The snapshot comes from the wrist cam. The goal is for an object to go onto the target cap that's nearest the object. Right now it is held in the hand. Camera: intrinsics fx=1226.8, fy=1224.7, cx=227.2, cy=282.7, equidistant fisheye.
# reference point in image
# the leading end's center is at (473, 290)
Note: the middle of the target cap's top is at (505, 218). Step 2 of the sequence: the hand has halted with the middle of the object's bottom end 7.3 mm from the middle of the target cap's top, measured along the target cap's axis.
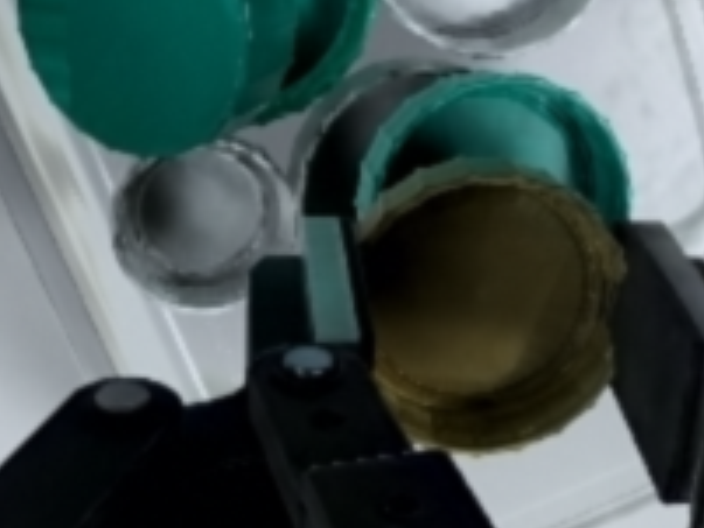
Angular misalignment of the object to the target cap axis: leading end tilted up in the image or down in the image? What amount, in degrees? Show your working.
Leading end at (473, 290)
10 mm back along its center line: (485, 318)
If it were straight, that would be at (494, 314)
The difference has a component of 3.6 px down in the image
At about 7.17 px/mm, that's 3.6 / 7.17 = 0.5 mm
Its back end leans asin(0.5 / 10) = 3° that way, so its leading end points up in the image
Final answer: Up, 3 degrees
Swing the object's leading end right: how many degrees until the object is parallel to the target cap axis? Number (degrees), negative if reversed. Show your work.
Leading end at (473, 290)
10 mm back along its center line: (485, 318)
If it were straight, that would be at (494, 314)
The difference has a component of 8.9 px left
At about 7.22 px/mm, that's 8.9 / 7.22 = 1.2 mm
Its back end leans asin(1.2 / 10) = 7° that way, so its leading end points right
Final answer: -7
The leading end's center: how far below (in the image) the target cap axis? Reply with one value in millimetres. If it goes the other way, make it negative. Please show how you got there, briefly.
Leading end at (473, 290), target cap at (505, 218)
Gap along the axis ≈ 7.3 mm
Pushed straight on, it lands at (459, 273)
Its miss has a component of 54.8 px down in the image
Scale that way ≈ 6.66 px/mm
Offset = 54.8 / 6.66 = 8.2 mm
Final answer: 8.2
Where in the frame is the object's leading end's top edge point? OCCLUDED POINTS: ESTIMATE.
(483, 151)
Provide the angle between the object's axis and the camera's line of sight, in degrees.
24 degrees
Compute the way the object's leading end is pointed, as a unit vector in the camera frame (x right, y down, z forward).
[0.03, -0.37, 0.93]
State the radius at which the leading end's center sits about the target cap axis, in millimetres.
10.5 mm
